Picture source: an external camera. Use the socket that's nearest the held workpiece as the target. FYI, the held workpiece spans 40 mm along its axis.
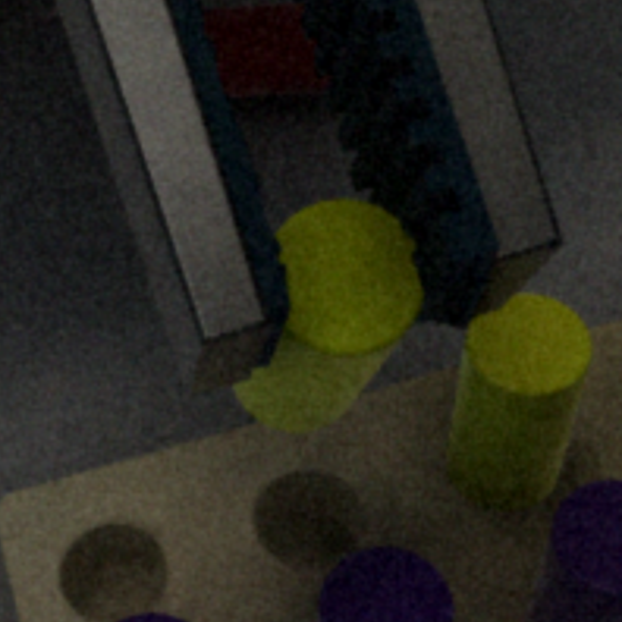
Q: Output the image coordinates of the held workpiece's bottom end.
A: (294, 369)

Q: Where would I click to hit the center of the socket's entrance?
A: (308, 516)

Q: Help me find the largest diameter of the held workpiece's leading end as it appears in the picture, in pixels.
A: 129 px

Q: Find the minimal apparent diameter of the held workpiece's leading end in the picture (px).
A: 125 px

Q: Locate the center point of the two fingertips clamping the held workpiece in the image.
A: (358, 315)

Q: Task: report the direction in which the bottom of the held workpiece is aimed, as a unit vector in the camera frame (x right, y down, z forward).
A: [0.02, 0.18, 0.98]

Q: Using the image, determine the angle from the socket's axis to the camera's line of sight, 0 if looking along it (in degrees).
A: 27 deg

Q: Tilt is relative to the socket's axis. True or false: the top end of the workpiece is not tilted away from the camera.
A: True

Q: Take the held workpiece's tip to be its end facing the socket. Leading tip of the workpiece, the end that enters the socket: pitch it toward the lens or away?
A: Toward the lens

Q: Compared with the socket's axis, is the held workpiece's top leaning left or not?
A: no

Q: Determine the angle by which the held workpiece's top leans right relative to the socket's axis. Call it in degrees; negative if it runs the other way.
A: 6

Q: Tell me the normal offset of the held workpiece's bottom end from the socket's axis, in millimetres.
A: 1.8 mm
